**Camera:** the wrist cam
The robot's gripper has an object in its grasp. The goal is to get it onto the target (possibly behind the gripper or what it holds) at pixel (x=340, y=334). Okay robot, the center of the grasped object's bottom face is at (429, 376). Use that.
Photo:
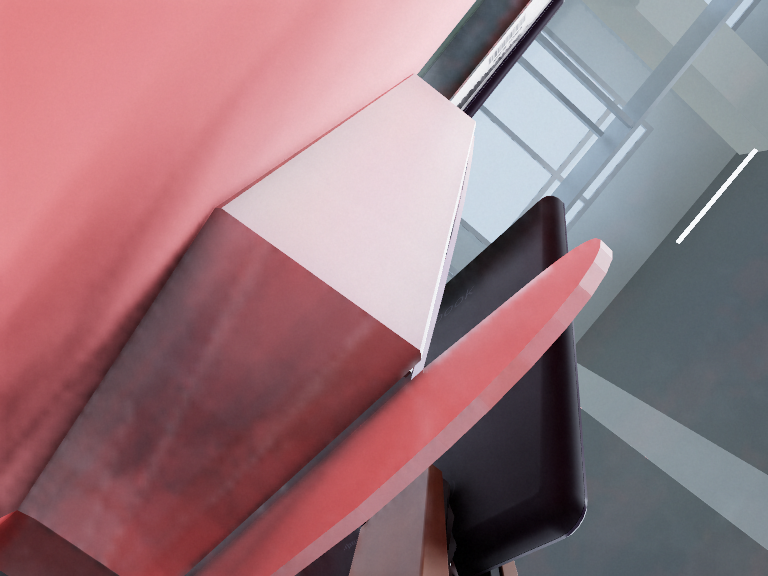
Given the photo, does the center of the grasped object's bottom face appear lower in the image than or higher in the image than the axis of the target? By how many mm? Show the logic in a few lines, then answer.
Leading end at (429, 376), target at (340, 334)
Gap along the axis ≈ 36.6 mm
Pushed straight on, it lands at (350, 313)
Its miss has a component of 21.9 px up in the image
Scale that way ≈ 3.01 px/mm
Offset = 21.9 / 3.01 = 7.3 mm
So: higher, 7.3 mm

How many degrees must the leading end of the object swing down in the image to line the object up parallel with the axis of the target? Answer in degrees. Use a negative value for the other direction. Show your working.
Leading end at (429, 376)
10 mm back along its center line: (450, 393)
If it were straight, that would be at (451, 393)
The difference has a component of 0.1 px down in the image
At about 2.79 px/mm, that's 0.1 / 2.79 = 0.0 mm
Its rear end leans asin(0.0 / 10) = 0° that way
So: 0

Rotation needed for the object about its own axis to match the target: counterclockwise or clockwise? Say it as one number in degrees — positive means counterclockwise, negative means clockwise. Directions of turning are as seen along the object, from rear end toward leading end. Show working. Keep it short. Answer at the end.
Across its leading end, its midline runs from (343, 443) to (549, 284)
Matched to the target, that would run from (339, 453) to (548, 275)
So it's rolled about 6° counterclockwise
So: -6

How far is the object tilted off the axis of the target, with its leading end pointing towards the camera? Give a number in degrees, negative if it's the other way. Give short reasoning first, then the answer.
Leading end at (429, 376)
10 mm back along its center line: (450, 393)
If it were straight, that would be at (451, 393)
The difference has a component of 0.2 px away from the camera
At about 1.01 px/mm, that's 0.2 / 1.01 = 0.2 mm
Its rear end leans asin(0.2 / 10) = 1° that way, so its leading end points towards the camera
So: 1

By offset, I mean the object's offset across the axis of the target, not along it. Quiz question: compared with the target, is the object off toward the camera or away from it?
Away from it
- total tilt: 1°
